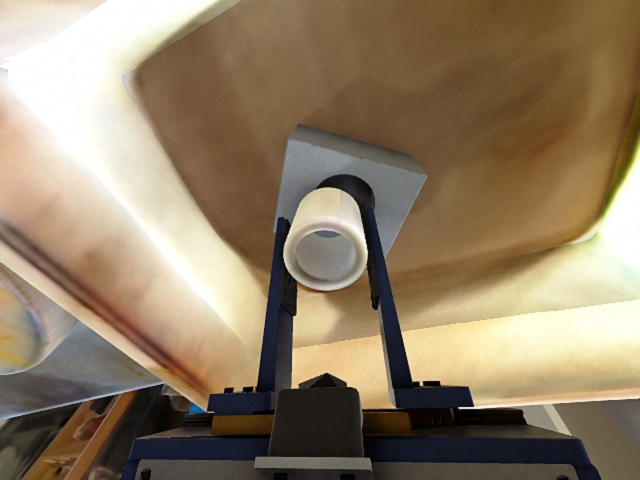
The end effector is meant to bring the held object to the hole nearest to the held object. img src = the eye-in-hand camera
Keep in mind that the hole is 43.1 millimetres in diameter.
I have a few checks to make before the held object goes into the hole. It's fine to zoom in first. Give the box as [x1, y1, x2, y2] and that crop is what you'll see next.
[230, 120, 400, 290]
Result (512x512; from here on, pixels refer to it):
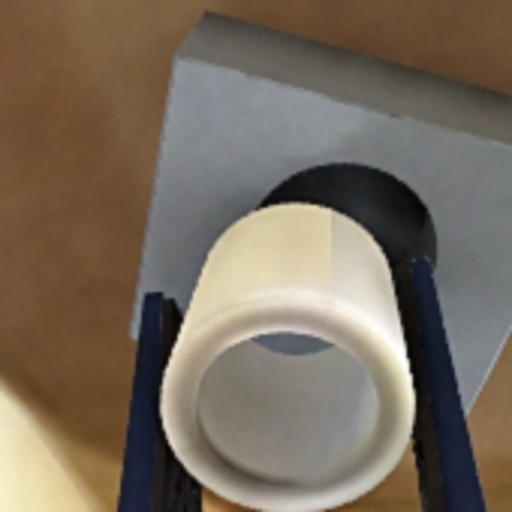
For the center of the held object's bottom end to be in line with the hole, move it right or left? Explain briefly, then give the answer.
Leading end at [296, 294], hole at [339, 256]
Gap along the axis ≈ 8.7 mm
Pushed straight in, it lands at [297, 276]
Its miss has a component of 41.8 px left
Scale that way ≈ 4.4 px/mm
Offset = 41.8 / 4.4 = 9.5 mm
Answer: Right
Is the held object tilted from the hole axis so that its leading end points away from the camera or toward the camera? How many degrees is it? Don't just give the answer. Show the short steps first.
Leading end at [296, 294]
30 mm back along its center line: [290, 362]
If it were straight, that would be at [290, 374]
The difference has a component of 11.2 px toward the camera
At about 4.37 px/mm, that's 11.2 / 4.37 = 2.6 mm
Its rear end leans asin(2.6 / 30) = 5° that way, so its leading end points away from the camera
Answer: Away, 5°
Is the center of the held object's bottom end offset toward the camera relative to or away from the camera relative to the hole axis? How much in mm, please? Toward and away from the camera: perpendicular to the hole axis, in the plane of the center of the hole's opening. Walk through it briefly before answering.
Leading end at [296, 294], hole at [339, 256]
Gap along the axis ≈ 8.7 mm
Pushed straight in, it lands at [297, 276]
Its miss has a component of 20.6 px away from the camera
Scale that way ≈ 3.93 px/mm
Offset = 20.6 / 3.93 = 5.2 mm
Answer: Away, 5.2 mm
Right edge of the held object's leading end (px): [392, 296]
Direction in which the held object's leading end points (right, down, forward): [0.06, -0.50, 0.87]
